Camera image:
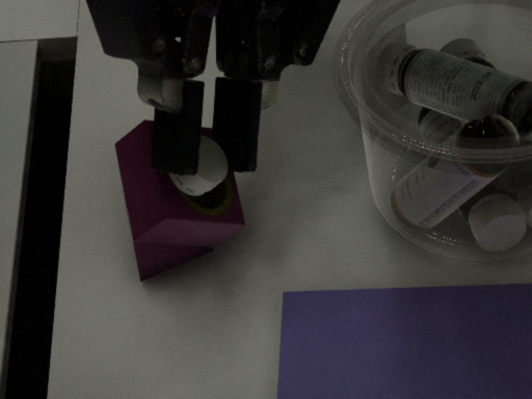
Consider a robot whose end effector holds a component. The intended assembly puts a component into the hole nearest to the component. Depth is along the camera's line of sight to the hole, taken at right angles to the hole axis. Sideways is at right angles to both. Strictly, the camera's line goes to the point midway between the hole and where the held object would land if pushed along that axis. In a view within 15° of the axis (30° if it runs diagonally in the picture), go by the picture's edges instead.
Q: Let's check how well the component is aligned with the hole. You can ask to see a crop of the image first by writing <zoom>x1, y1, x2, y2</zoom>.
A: <zoom>90, 90, 270, 270</zoom>
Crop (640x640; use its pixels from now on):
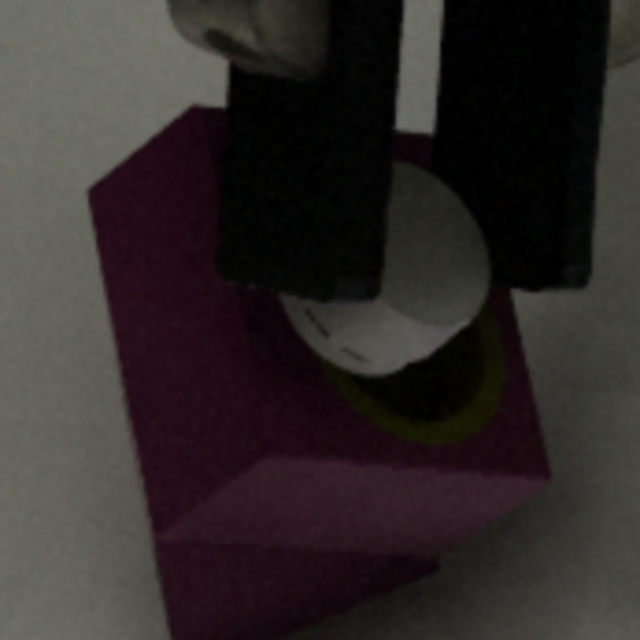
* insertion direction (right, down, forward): [-0.60, 0.41, 0.69]
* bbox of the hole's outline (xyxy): [322, 242, 485, 422]
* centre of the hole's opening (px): (404, 332)
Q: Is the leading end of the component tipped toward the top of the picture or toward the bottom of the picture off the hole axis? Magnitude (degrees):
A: down, 0.4°
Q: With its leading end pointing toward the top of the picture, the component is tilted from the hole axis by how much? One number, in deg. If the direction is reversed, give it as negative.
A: -0.4
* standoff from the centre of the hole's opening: 5.3 mm
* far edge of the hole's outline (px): (460, 290)
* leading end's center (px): (347, 294)
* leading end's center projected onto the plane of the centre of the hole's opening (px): (321, 314)
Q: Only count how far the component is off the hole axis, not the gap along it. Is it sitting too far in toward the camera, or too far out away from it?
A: Too far in toward the camera
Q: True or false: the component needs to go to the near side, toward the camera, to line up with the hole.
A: False
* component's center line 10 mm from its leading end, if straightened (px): (397, 257)
